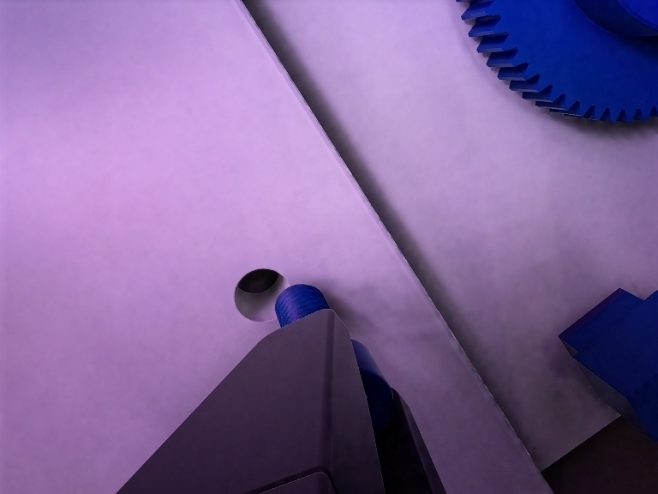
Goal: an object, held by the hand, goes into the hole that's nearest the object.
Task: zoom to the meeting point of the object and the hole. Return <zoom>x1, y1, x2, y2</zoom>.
<zoom>200, 200, 410, 410</zoom>
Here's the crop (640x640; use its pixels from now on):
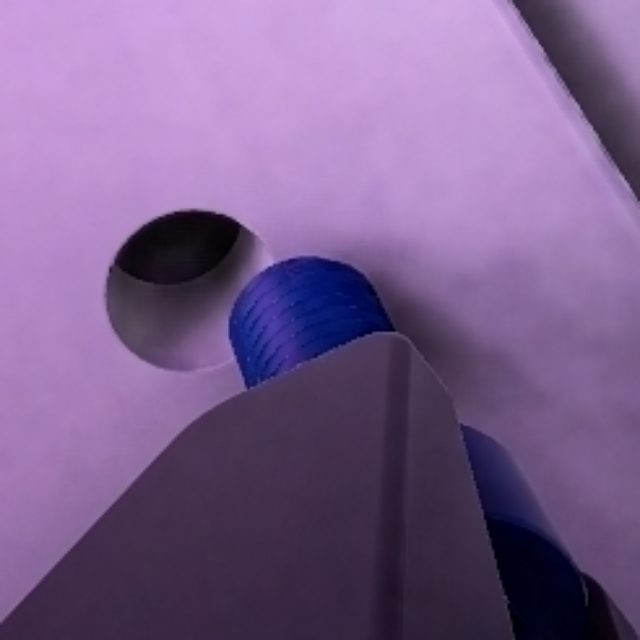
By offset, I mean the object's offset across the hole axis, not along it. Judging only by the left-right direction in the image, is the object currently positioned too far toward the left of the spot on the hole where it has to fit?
No
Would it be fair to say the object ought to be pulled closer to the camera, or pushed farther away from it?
pulled
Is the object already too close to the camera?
No
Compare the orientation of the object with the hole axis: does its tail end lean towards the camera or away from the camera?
away
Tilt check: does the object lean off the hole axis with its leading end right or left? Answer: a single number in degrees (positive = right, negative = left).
-1
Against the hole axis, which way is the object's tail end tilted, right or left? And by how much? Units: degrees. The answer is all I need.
right, 1°
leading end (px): (304, 320)
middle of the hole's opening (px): (192, 292)
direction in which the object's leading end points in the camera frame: [-0.25, -0.38, 0.89]
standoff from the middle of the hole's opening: 2.3 mm
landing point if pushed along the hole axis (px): (297, 305)
